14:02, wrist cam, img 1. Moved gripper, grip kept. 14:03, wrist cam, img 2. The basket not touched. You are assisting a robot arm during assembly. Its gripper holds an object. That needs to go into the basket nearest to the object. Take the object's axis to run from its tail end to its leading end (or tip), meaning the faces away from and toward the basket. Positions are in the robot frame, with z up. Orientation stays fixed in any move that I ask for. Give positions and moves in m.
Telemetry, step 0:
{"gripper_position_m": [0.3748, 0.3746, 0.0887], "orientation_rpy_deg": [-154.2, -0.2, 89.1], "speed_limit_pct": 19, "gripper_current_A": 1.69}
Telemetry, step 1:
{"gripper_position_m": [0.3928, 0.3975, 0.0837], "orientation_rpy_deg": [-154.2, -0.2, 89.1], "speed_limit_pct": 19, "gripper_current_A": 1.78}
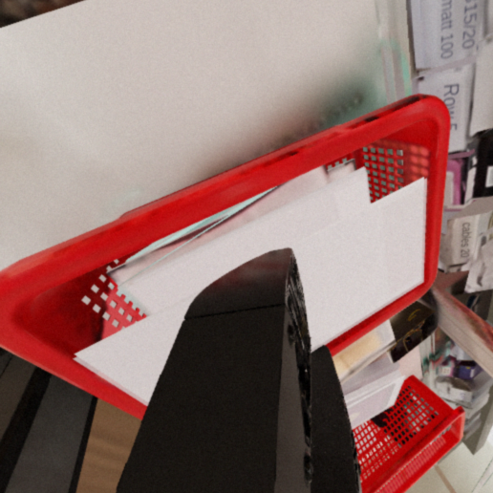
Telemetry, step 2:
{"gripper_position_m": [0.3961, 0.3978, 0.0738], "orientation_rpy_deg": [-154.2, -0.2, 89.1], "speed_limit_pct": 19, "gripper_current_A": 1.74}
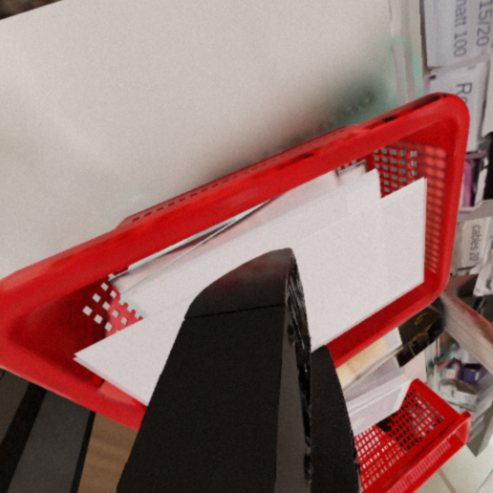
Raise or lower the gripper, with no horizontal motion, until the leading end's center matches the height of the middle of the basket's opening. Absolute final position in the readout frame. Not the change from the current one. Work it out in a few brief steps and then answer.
Now at [0.3961, 0.3978, 0.0738]
Move by [0.0000, 0.0000, -0.0087]
x: 0.3961 + 0.0000 = 0.3961
y: 0.3978 + 0.0000 = 0.3978
z: 0.0738 - 0.0087 = 0.0651
=> [0.3961, 0.3978, 0.0651]
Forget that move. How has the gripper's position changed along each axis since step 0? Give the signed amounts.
[0.0213, 0.0232, -0.0149]
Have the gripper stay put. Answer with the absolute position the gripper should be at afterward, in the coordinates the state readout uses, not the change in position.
[0.3961, 0.3978, 0.0738]
